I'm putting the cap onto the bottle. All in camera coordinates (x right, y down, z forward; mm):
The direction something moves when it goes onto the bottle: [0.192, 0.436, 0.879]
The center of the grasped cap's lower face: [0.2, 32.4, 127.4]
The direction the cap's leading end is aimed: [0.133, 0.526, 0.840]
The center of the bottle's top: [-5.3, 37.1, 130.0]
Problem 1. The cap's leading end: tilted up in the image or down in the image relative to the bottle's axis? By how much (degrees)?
Down, 6°

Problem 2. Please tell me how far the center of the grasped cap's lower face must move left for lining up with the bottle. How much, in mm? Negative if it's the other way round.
6.3

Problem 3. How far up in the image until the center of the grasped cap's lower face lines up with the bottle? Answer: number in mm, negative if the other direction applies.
-3.1

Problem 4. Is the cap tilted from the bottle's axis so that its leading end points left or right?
Left
